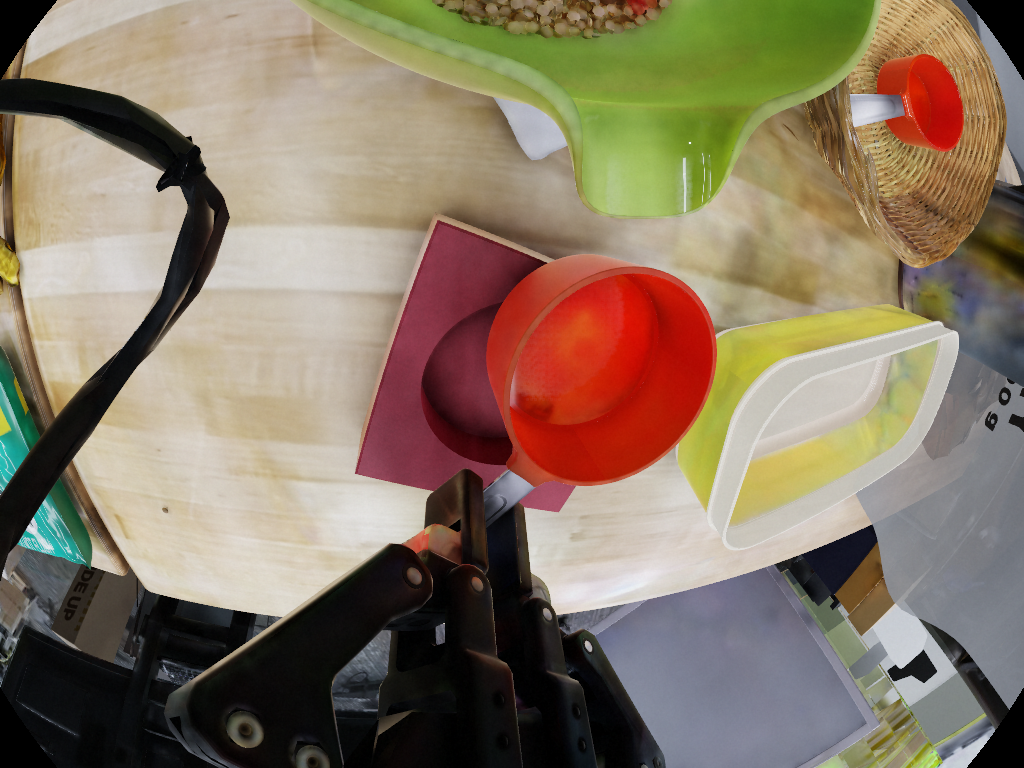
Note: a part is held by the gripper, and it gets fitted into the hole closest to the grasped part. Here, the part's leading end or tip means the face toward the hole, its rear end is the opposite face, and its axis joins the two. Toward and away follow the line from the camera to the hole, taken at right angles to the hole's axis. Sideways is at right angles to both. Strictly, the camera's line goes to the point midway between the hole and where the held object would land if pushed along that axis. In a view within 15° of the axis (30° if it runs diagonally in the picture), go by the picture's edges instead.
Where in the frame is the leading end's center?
(579, 348)

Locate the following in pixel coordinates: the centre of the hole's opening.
(516, 391)

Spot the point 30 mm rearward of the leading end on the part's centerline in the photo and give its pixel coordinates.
(617, 383)

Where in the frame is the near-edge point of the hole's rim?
(464, 317)

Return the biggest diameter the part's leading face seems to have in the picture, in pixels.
187 px

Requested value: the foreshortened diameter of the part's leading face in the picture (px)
162 px

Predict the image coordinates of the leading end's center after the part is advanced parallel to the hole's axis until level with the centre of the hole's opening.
(575, 343)

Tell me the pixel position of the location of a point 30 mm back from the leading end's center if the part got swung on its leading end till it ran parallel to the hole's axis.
(613, 388)

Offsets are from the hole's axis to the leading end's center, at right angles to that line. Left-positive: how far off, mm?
-29 mm

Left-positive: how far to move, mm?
29 mm

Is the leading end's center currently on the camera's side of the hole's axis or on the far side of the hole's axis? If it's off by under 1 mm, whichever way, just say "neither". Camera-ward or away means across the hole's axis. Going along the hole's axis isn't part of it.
camera's side

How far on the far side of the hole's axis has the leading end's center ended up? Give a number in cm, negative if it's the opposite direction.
-0.4

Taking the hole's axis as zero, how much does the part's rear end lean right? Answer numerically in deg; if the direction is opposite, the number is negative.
3.4

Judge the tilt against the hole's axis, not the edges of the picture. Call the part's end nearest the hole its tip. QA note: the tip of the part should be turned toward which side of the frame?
Right

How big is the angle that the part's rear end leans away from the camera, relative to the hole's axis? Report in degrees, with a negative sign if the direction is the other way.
-1.4

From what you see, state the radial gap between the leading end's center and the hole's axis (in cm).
2.9 cm
